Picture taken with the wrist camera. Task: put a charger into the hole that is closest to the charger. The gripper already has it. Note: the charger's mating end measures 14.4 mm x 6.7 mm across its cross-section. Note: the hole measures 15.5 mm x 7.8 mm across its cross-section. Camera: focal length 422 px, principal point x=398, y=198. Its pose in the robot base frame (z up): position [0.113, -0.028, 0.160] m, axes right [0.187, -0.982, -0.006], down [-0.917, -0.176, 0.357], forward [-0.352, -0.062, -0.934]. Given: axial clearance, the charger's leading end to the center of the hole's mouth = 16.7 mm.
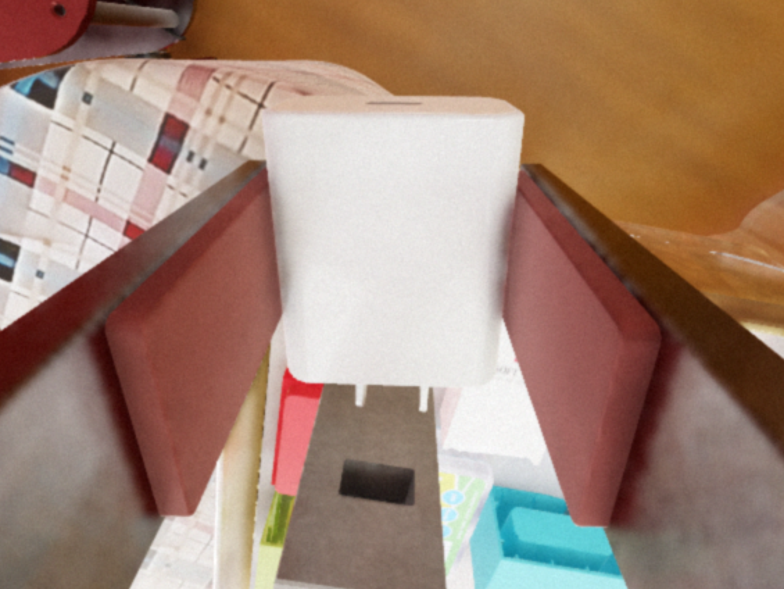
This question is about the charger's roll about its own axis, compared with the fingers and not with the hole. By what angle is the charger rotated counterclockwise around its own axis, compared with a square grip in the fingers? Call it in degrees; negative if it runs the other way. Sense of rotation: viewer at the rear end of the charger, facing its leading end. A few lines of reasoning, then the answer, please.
Across its leading end, its midline runs from x=358, y=401 to x=426, y=405
Square in the fingers, that would run from x=357, y=403 to x=426, y=404
So it's rolled about 3° clockwise
So: -3
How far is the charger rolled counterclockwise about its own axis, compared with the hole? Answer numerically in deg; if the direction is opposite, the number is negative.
-3
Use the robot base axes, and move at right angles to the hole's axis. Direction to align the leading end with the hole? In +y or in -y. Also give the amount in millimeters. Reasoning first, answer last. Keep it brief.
Move right ≈ 1.0 mm, along [0.00, -0.98, 0.18]
Move away from the camera ≈ -4.5 mm, along [0.00, -0.18, -0.98]
y: 1.0 × -0.98 + -4.5 × -0.18 = -0.2 mm
So: -y, 0.2 mm
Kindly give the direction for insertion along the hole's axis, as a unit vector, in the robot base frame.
[-1.00, 0.00, 0.00]
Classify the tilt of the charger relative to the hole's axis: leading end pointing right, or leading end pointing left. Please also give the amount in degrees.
right, 10°
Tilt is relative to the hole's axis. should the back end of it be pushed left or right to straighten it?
right
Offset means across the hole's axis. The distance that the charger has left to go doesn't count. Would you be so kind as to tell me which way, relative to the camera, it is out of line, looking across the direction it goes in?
Away from the camera
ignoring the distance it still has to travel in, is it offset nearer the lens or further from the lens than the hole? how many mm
further from the lens, 4.5 mm
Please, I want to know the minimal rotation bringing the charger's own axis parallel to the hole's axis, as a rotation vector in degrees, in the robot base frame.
[0, -1, -10]
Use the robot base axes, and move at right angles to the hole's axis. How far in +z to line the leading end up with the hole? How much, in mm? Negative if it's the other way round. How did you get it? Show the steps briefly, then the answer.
Move right ≈ 1.0 mm, along [0.00, -0.98, 0.18]
Move away from the camera ≈ -4.5 mm, along [0.00, -0.18, -0.98]
z: 1.0 × 0.18 + -4.5 × -0.98 = 4.6 mm
So: 4.6
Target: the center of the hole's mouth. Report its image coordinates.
x=378, y=481
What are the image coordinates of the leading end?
x=392, y=403
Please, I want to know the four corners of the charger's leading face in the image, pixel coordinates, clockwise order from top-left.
x=360, y=391, x=426, y=395, x=426, y=417, x=355, y=412
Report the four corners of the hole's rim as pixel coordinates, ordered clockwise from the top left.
x=344, y=458, x=414, y=469, x=414, y=506, x=338, y=494
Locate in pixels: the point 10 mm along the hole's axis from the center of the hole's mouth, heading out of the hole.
x=386, y=447
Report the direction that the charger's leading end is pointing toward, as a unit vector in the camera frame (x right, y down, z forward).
[-0.01, 0.94, 0.35]
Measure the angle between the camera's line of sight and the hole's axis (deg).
36°
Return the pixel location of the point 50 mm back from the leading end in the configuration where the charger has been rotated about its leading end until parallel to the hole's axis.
x=447, y=175
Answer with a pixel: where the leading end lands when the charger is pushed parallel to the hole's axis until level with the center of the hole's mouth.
x=378, y=460
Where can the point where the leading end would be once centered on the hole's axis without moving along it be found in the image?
x=392, y=423
